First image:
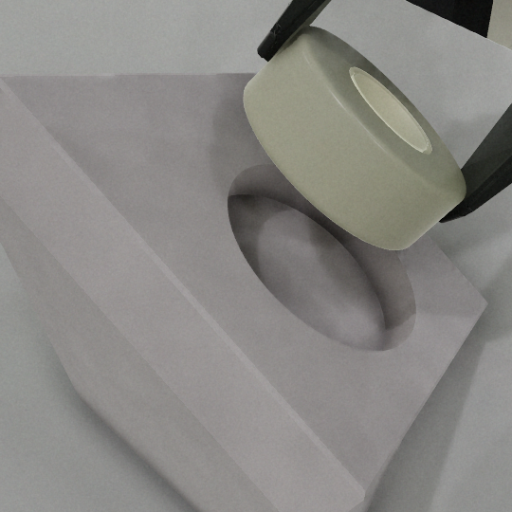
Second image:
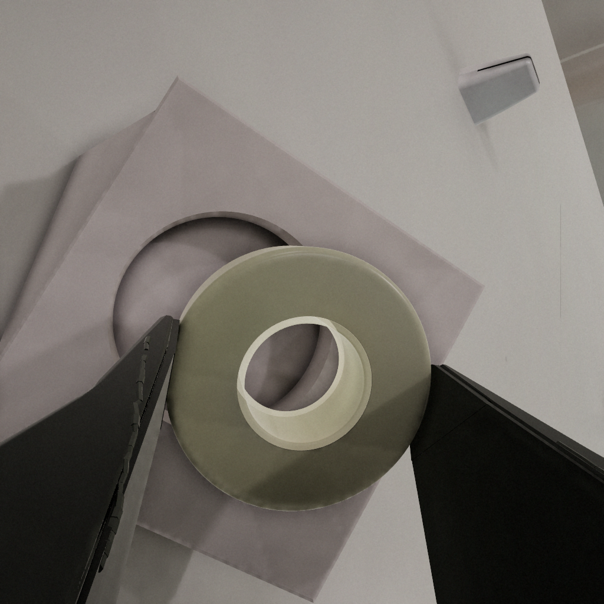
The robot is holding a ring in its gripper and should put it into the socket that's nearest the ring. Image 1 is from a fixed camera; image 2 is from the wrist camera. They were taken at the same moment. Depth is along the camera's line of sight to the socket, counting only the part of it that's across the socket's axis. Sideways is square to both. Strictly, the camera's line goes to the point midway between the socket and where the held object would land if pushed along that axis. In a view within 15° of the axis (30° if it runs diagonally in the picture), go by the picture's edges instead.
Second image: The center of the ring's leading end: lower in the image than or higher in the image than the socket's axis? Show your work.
Leading end at (288, 360), socket at (226, 324)
Gap along the axis ≈ 14.0 mm
Pushed straight in, it lands at (275, 351)
Its miss has a component of 29.1 px down in the image
Scale that way ≈ 4.33 px/mm
Offset = 29.1 / 4.33 = 6.7 mm
Answer: Lower
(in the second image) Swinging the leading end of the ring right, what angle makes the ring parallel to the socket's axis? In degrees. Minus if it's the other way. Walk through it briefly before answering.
Leading end at (288, 360)
10 mm back along its center line: (297, 372)
If it were straight, that would be at (300, 368)
The difference has a component of 3.1 px left
At about 5.16 px/mm, that's 3.1 / 5.16 = 0.6 mm
Its rear end leans asin(0.6 / 10) = 3° that way, so its leading end points right
Answer: -3
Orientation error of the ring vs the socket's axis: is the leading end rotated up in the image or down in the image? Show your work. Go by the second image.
Leading end at (288, 360)
10 mm back along its center line: (297, 372)
If it were straight, that would be at (300, 368)
The difference has a component of 4.0 px down in the image
At about 5.28 px/mm, that's 4.0 / 5.28 = 0.8 mm
Its rear end leans asin(0.8 / 10) = 5° that way, so its leading end points up in the image
Answer: Up
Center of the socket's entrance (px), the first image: (330, 252)
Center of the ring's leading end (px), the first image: (332, 166)
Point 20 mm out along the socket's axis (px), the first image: (392, 194)
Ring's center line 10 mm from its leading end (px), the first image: (365, 135)
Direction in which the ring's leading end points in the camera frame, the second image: [-0.19, -0.12, 0.97]
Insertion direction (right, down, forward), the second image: [-0.25, -0.04, 0.97]
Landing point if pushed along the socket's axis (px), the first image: (291, 207)
